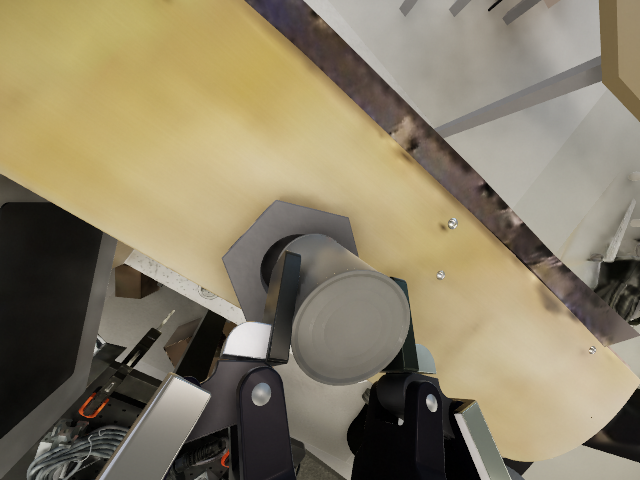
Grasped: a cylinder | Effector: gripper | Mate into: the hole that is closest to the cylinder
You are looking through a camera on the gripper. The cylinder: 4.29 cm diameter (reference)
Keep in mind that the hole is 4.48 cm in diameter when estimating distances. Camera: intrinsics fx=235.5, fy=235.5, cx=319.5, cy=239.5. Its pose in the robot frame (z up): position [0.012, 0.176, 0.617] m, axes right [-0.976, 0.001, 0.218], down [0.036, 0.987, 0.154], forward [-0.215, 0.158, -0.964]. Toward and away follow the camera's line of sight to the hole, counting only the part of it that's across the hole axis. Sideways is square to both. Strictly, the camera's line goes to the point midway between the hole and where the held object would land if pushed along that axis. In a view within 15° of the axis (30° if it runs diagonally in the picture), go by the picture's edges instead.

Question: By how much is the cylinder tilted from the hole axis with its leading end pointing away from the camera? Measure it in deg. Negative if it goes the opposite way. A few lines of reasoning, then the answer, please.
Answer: If it were straight, the cylinder would be seen about 19° from end-on
It's seen about 23° from end-on
Its rear end leans 23 - 19 = 4° away from the camera, so its leading end points toward the camera
=> -4
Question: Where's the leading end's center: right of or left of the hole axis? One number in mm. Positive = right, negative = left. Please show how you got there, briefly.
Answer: Leading end at (312, 269), hole at (299, 271)
Gap along the axis ≈ 3.6 mm
Pushed straight in, it lands at (311, 268)
Its miss has a component of 12.6 px right
Scale that way ≈ 1.7 px/mm
Offset = 12.6 / 1.7 = 7.4 mm
=> 7.4
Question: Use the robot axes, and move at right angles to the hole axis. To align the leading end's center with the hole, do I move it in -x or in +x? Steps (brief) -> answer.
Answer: Move right ≈ -7.4 mm, along [-0.88, -0.47, 0.00]
Move away from the camera ≈ -1.9 mm, along [-0.47, 0.88, 0.00]
x: -7.4 × -0.88 + -1.9 × -0.47 = 7.4 mm
=> +x
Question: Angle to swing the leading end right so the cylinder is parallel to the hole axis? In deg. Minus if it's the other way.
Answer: 0
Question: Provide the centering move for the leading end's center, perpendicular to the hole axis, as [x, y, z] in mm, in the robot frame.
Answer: [7.4, 1.7, 0.0]
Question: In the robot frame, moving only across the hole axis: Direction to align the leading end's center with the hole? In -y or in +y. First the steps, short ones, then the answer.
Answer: Move right ≈ -7.4 mm, along [-0.88, -0.47, 0.00]
Move away from the camera ≈ -1.9 mm, along [-0.47, 0.88, 0.00]
y: -7.4 × -0.47 + -1.9 × 0.88 = 1.8 mm
=> +y
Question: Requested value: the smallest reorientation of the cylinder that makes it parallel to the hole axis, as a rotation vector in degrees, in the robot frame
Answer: [3, 2, 0]
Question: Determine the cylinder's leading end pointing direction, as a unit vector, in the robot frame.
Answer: [0.04, -0.06, -1.00]
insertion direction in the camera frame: [-0.22, -0.15, 0.96]
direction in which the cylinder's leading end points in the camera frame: [-0.25, -0.21, 0.94]
